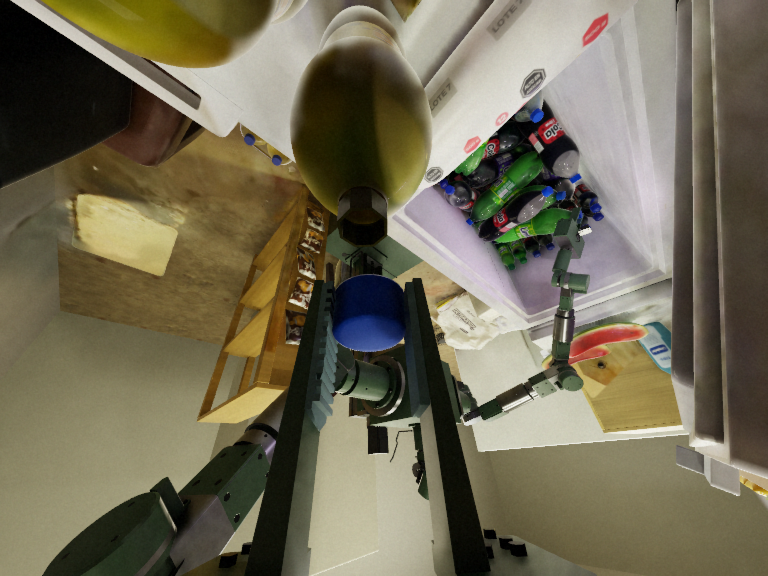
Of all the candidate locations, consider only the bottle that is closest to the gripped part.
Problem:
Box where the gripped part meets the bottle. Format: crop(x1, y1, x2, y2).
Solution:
crop(290, 150, 500, 360)
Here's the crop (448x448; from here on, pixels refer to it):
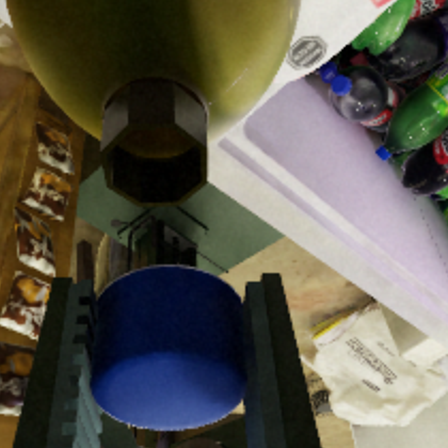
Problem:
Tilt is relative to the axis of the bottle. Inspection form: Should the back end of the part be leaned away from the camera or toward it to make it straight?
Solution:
The back end should be leaned 6° away from the camera.
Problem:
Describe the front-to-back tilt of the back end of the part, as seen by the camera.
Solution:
Leaning toward the camera
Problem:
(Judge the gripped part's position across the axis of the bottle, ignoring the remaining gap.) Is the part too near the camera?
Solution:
No
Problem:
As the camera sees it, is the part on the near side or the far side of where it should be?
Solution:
the far side
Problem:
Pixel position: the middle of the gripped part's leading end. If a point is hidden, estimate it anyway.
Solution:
[169, 319]
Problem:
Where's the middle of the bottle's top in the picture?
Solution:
[154, 168]
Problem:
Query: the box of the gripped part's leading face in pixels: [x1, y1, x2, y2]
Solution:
[93, 265, 244, 362]
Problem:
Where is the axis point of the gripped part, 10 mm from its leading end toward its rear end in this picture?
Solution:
[169, 358]
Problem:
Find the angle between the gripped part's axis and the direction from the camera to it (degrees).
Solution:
50
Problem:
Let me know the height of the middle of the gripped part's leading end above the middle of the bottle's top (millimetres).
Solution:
31.8
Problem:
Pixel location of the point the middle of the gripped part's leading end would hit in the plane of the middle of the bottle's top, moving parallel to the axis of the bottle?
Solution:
[167, 211]
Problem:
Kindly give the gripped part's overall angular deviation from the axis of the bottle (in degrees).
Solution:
7
